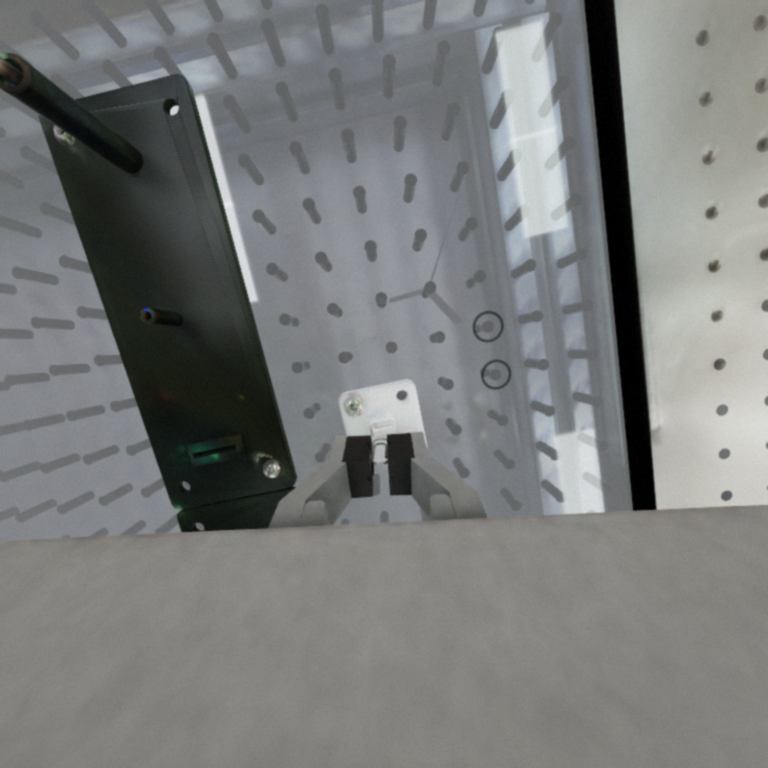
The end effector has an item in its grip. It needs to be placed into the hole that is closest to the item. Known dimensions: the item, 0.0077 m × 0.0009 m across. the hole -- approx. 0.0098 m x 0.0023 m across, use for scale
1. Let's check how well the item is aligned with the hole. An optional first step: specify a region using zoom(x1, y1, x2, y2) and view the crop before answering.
zoom(330, 410, 430, 510)
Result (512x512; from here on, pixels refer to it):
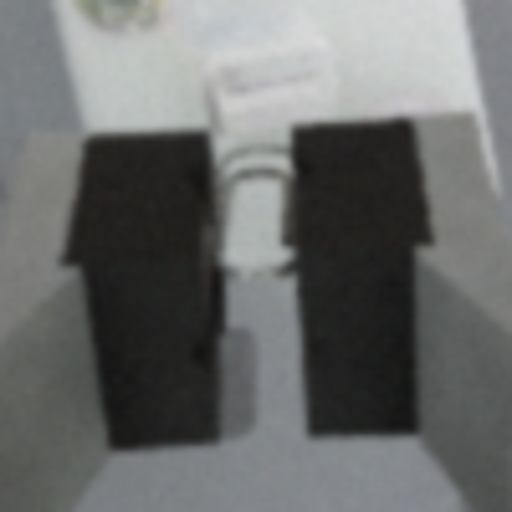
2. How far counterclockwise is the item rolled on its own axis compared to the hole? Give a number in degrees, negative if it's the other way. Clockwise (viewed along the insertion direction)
-9
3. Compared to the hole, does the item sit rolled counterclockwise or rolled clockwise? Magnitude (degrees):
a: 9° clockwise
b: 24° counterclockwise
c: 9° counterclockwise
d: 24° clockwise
a
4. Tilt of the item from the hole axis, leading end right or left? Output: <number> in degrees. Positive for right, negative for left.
+1
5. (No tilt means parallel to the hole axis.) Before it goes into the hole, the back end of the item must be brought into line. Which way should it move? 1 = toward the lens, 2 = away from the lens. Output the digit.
2
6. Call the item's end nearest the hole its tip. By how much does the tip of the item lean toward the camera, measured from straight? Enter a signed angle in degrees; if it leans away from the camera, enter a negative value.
-5°
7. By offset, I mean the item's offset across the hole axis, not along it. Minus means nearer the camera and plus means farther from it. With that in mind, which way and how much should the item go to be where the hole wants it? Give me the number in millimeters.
-4 mm
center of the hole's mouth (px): [270, 93]
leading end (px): [262, 148]
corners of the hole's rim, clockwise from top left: [218, 92], [317, 71], [322, 94], [223, 114]
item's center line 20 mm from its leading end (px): [255, 213]
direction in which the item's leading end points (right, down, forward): [0.02, -0.06, 1.00]
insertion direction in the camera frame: [0.01, -0.14, 0.99]
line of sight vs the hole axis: 17°
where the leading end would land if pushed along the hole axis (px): [263, 137]
